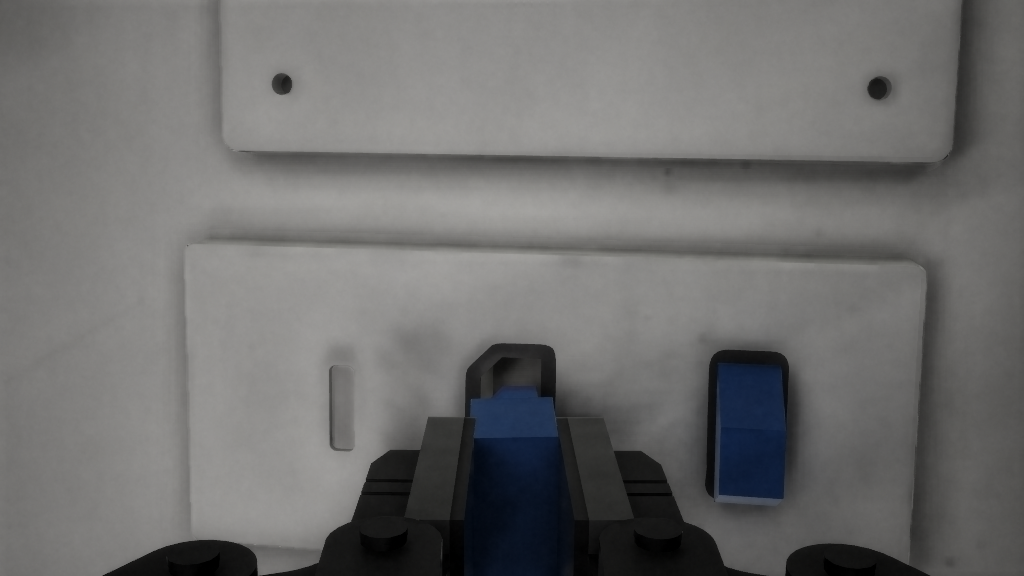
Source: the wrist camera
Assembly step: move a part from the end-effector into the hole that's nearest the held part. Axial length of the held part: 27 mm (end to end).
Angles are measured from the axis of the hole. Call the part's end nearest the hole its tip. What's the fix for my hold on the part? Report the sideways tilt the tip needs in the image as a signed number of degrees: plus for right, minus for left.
10.2°

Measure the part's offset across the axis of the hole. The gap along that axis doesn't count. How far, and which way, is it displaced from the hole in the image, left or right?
0.6 mm right

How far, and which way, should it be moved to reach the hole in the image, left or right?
0.6 mm left

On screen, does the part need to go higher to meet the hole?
Yes

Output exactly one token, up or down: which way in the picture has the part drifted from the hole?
down

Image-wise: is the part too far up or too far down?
Too far down

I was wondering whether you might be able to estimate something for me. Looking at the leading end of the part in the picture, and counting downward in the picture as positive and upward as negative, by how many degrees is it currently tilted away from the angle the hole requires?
-4.7°

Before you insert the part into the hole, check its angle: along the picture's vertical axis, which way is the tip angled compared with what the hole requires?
Up
